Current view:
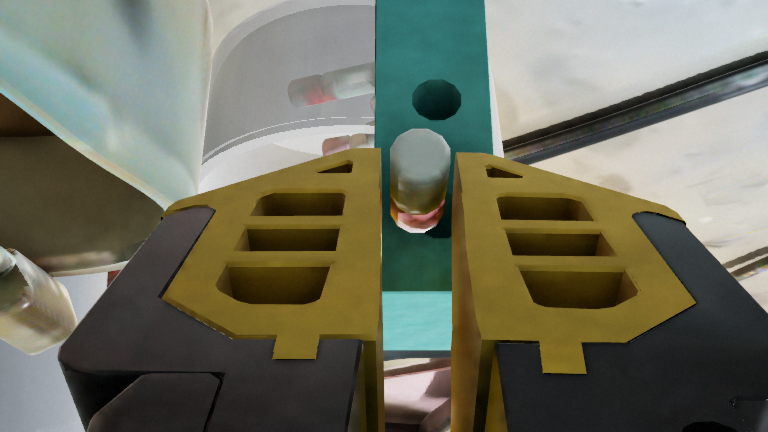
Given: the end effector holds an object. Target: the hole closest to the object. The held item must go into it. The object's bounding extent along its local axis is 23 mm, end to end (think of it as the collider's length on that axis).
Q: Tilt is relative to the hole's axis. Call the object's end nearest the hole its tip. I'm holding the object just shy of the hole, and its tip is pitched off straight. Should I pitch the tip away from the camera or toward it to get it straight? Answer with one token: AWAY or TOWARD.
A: TOWARD
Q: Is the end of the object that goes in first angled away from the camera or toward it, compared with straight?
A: away
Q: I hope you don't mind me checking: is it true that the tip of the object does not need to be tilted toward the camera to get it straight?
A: No
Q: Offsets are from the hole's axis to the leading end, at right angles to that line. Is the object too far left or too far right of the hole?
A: left
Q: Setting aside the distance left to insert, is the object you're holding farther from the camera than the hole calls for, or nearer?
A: Nearer
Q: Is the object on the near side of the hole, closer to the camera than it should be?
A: Yes
